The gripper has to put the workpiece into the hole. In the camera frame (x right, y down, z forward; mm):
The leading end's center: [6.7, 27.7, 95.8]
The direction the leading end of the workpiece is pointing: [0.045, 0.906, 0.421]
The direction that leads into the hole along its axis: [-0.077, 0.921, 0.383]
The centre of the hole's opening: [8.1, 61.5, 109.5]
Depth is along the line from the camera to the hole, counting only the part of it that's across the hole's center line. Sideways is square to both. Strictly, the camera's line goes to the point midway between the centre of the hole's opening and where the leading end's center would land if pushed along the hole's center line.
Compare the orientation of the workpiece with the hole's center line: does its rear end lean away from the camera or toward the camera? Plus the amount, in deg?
4° toward
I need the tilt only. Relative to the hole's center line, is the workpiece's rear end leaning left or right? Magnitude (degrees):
7° left
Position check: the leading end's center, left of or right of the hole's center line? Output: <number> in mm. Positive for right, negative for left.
-4.2
